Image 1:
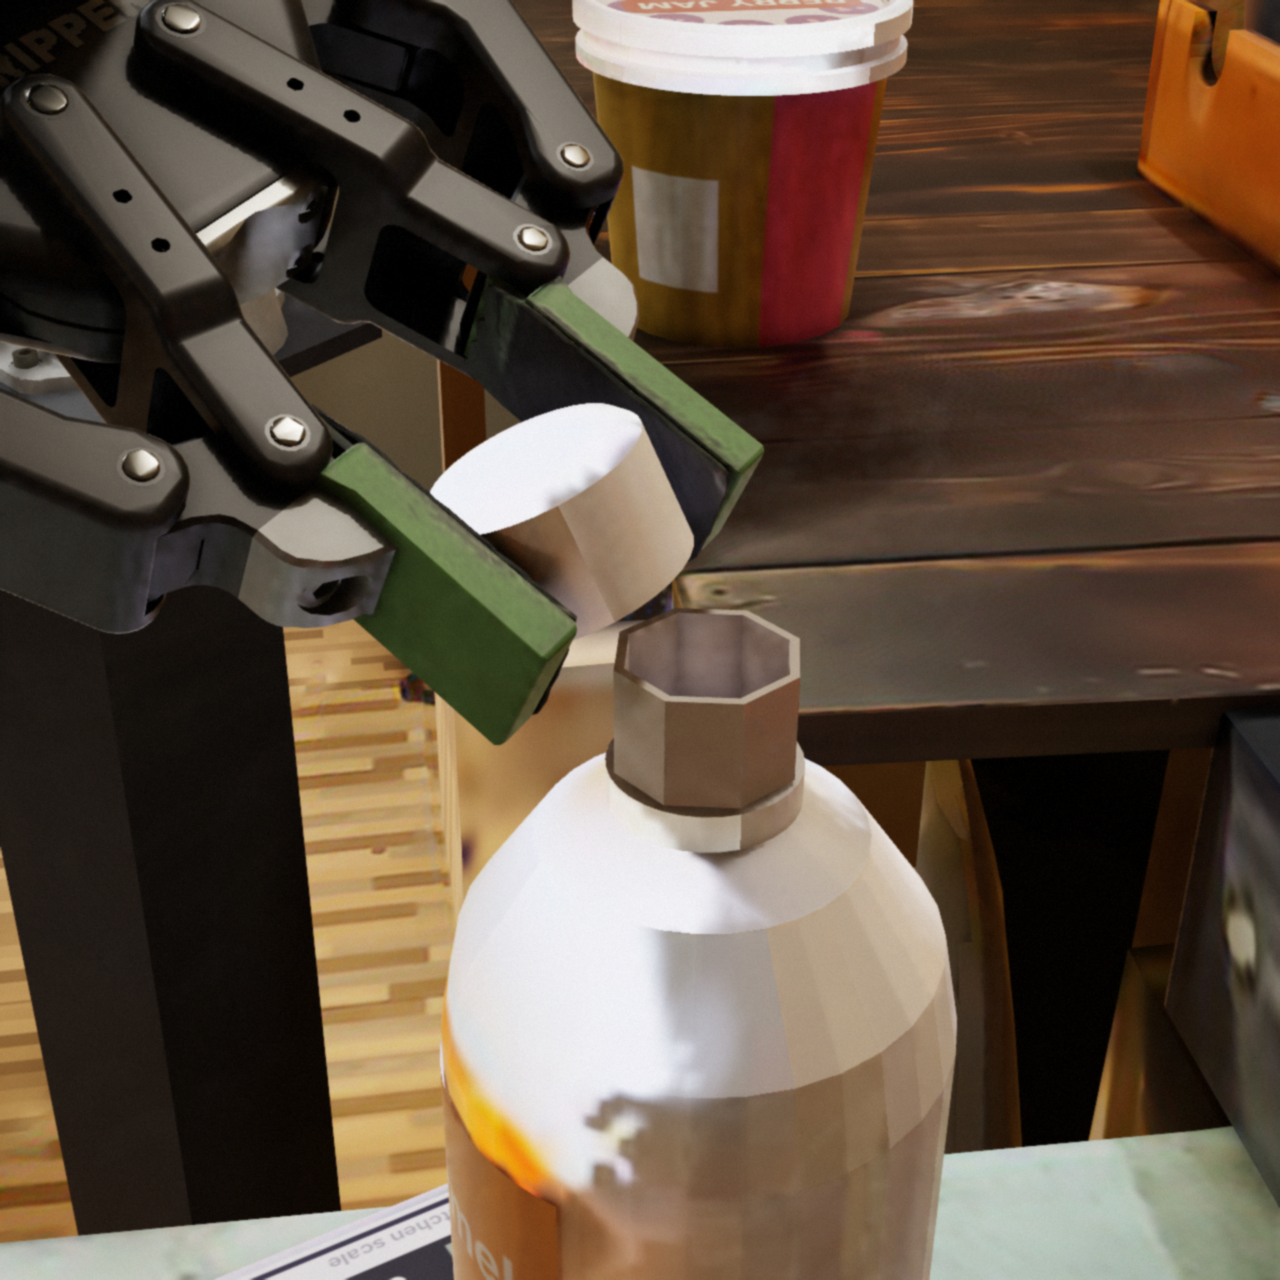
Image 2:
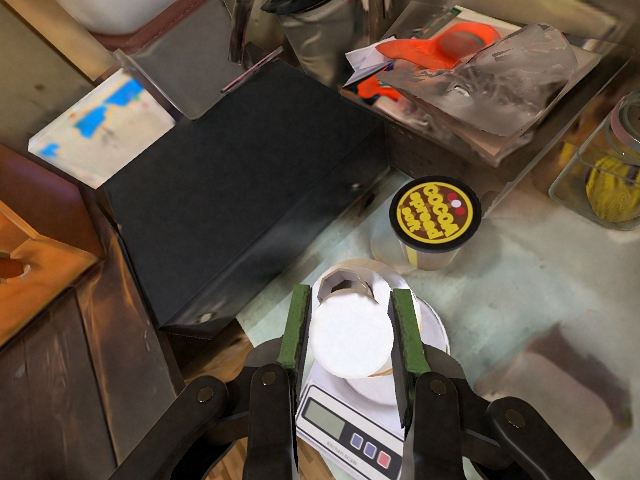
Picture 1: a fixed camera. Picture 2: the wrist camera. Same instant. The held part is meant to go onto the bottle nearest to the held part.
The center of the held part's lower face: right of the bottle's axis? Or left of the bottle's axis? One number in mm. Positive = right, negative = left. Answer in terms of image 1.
-17.2
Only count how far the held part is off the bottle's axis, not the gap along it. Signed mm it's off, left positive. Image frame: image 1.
17.2 mm
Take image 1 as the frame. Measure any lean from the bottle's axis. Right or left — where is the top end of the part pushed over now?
It is pushed over to the left.
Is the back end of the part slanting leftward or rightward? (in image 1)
It slants leftward.
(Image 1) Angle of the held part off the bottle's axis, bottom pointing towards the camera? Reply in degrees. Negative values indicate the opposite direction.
+2
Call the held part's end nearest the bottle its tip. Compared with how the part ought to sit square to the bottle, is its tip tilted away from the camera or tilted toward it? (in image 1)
Toward it
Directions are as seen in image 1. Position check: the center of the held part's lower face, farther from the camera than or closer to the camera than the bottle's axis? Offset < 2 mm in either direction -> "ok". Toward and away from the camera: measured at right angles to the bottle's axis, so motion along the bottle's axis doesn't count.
farther
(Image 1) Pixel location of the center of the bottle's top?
(707, 654)
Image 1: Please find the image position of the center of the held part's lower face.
(585, 582)
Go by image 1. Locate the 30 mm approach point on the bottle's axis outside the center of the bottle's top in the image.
(712, 458)
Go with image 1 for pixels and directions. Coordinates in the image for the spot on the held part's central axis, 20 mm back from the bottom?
(525, 460)
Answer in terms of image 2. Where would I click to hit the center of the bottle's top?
(342, 292)
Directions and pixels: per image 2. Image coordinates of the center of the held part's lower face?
(349, 324)
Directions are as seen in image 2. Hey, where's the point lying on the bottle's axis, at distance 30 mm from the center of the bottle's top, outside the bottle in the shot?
(326, 275)
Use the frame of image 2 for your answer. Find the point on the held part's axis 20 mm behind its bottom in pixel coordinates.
(350, 336)
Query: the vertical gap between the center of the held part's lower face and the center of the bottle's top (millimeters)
8.3 mm
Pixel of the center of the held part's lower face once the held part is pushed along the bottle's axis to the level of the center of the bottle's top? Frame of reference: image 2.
(353, 327)
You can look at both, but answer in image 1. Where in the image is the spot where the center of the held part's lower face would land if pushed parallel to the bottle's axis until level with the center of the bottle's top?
(585, 634)
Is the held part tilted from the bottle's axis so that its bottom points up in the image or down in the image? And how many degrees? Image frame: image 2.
up, 21°
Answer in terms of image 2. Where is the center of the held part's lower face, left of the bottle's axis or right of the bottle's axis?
right
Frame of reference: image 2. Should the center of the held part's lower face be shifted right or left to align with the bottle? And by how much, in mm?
left, 4.7 mm
